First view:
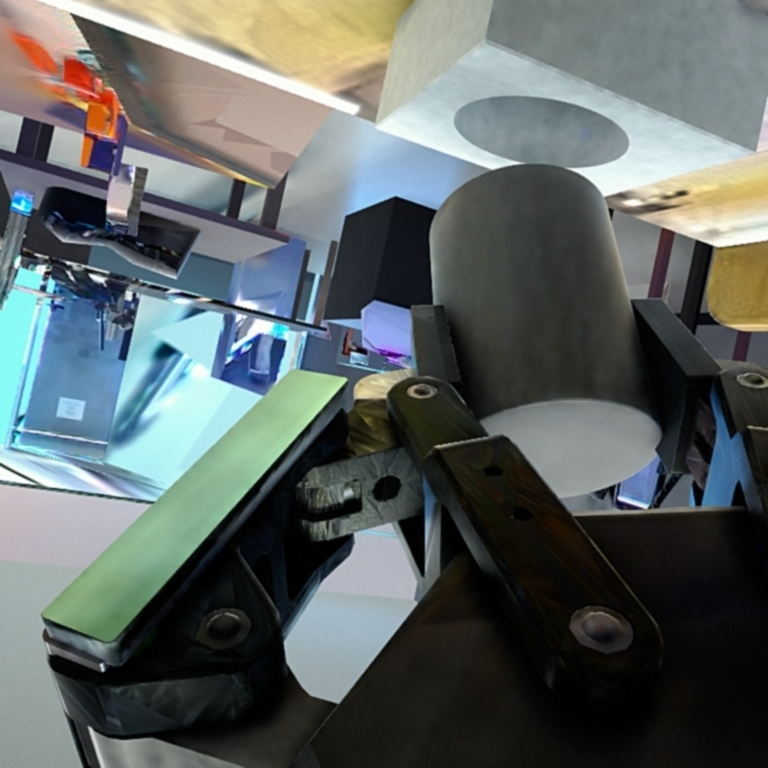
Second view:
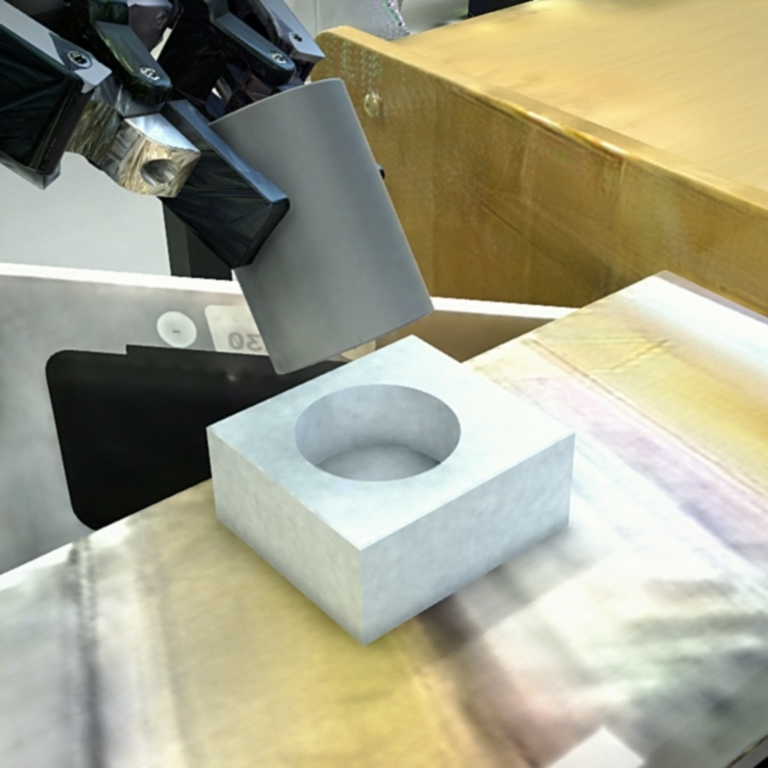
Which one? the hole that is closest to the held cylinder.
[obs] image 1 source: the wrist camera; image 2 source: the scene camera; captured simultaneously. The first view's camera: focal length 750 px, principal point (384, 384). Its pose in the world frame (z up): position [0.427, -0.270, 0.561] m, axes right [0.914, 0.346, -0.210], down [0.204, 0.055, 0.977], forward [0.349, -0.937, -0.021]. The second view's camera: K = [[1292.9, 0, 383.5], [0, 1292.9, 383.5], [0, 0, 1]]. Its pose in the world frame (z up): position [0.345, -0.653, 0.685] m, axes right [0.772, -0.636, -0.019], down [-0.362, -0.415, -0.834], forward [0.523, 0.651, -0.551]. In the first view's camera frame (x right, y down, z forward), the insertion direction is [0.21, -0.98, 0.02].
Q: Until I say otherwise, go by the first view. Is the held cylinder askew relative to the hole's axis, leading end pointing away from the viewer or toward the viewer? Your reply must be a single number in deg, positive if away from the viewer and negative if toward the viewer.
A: +31
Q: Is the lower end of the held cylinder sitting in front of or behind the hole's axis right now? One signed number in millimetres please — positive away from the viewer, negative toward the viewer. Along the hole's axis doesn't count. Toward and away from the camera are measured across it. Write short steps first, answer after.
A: The first view: leading end at (517, 231), hole at (539, 135)
The second view: leading end at (356, 342), hole at (377, 430)
Let g be the gap along the axis, d the offset away from the first view's camera, and s the offset to the right in the first view
s ≈ -0.3 mm
In the first view it looks 22.6 mm out along the axis: 0.93 g + 0.36 d = 22.6
In the second view it looks -4.7 mm across the axis (right is positive): 0.92 d + 0.4 s = -4.7
Solving: g = 26.2 mm, d = -5.0 mm
=> -5.0
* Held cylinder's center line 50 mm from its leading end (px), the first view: (543, 407)
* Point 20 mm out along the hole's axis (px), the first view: (522, 213)
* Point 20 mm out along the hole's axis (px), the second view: (375, 365)
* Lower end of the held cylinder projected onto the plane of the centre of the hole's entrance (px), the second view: (359, 426)
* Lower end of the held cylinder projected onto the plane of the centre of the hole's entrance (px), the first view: (539, 127)
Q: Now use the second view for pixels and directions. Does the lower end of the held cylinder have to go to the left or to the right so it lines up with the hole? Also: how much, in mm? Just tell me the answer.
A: Right, 4.7 mm
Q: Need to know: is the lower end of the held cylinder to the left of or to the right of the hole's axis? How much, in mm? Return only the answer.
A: Left, 4.7 mm
